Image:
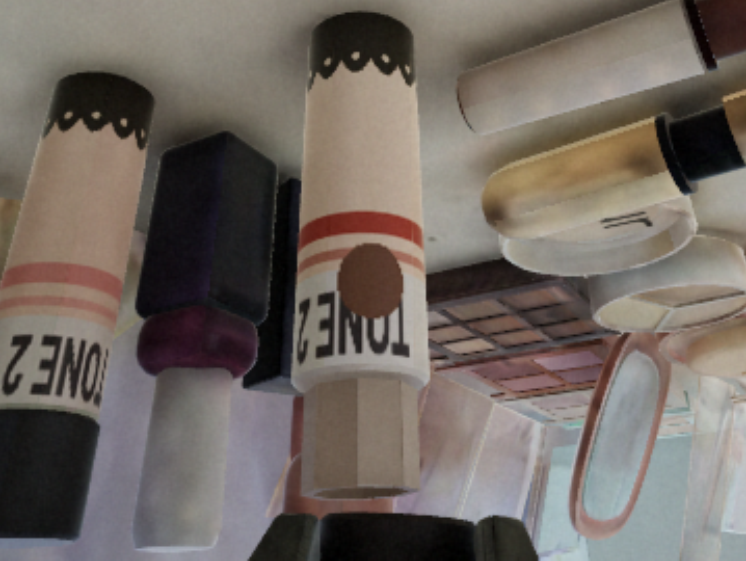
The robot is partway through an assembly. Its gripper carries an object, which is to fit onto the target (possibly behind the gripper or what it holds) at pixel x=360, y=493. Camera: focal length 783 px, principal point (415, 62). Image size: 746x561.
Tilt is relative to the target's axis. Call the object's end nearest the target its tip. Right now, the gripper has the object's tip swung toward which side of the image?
Right
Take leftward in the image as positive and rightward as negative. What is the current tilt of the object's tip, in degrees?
-5°
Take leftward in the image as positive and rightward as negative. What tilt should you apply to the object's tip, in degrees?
5°
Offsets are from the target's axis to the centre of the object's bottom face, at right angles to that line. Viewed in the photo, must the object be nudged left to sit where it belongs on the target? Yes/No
Yes
